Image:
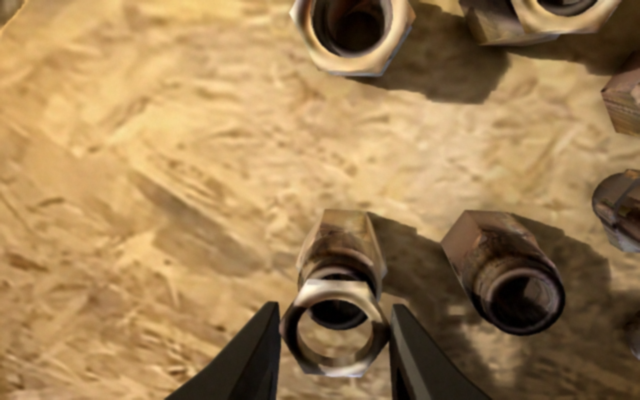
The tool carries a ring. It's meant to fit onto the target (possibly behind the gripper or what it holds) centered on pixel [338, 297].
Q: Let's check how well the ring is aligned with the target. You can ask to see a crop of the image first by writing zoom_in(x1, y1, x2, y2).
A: zoom_in(250, 220, 430, 400)
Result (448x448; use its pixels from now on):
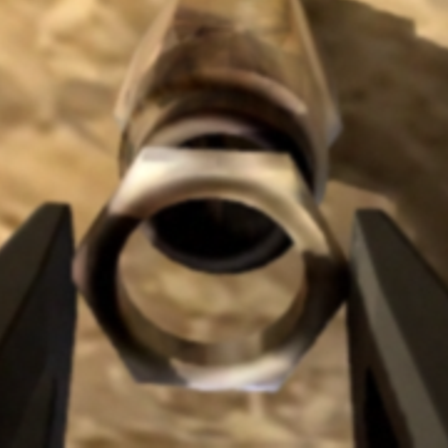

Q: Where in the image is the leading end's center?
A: [211, 262]

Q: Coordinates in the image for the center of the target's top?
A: [220, 192]

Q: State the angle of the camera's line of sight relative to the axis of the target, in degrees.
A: 28.0

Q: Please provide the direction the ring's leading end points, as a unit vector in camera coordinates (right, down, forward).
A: [0.05, -0.26, 0.97]

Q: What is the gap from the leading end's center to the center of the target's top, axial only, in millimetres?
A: 11.6

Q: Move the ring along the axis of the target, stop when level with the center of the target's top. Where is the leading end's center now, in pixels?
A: [216, 207]

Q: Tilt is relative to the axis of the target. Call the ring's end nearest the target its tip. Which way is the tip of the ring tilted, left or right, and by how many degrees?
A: Left, 2.1 degrees

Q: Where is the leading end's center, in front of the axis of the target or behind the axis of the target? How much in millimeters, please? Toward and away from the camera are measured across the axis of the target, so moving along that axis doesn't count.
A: 1.9 mm behind

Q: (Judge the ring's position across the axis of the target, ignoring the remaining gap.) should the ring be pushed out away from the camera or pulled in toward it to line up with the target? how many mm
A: pulled in toward the camera, 1.9 mm
